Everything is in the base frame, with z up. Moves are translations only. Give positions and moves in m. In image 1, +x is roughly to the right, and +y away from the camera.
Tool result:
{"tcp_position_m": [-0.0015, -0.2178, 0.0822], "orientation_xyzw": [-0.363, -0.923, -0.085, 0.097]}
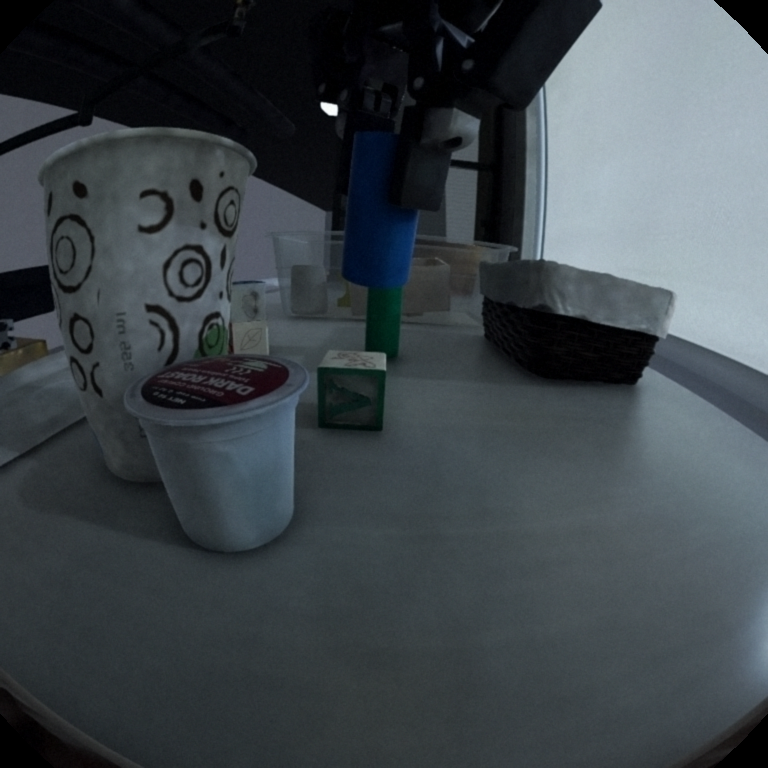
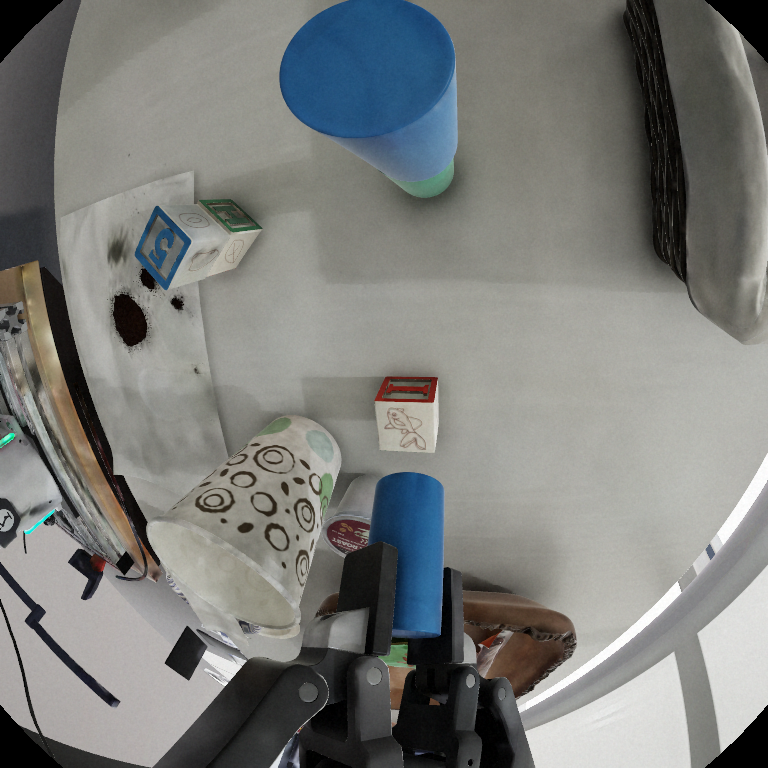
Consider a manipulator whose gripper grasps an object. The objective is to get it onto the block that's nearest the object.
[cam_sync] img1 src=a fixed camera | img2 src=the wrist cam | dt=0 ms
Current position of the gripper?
[-0.0015, -0.2178, 0.0822]
